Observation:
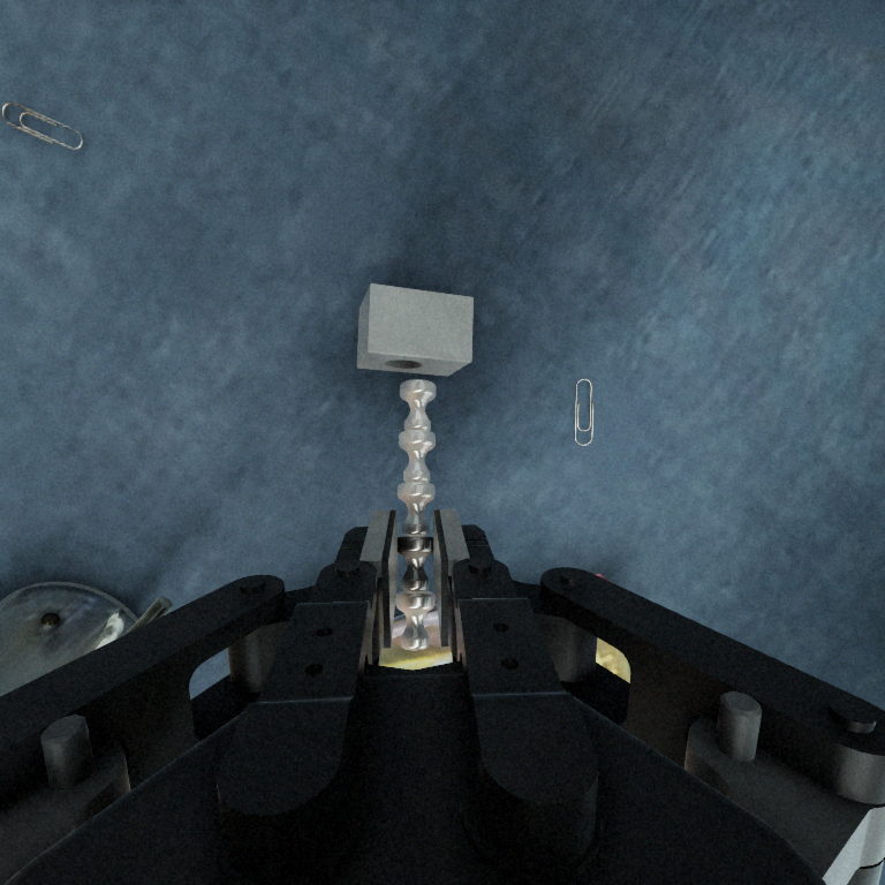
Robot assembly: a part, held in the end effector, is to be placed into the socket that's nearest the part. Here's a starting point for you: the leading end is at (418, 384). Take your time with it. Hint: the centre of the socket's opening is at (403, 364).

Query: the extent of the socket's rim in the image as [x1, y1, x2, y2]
[384, 359, 422, 368]

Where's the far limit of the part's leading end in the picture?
(417, 389)

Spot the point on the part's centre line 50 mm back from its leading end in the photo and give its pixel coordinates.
(416, 543)

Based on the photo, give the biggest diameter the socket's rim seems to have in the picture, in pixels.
38 px

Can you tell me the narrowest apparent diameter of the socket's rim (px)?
8 px

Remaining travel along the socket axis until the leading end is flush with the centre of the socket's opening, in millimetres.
6.4 mm

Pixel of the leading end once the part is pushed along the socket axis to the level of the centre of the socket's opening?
(418, 364)

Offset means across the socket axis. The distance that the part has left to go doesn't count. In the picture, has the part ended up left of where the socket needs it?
No

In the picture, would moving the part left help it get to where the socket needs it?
Yes

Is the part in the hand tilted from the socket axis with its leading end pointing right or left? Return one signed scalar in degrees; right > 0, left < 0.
-1

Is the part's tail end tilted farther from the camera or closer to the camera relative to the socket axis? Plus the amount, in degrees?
closer, 8°

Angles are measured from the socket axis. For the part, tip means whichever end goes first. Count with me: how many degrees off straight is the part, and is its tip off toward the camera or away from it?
8 degrees, away from the camera.

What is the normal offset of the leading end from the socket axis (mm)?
4.9 mm
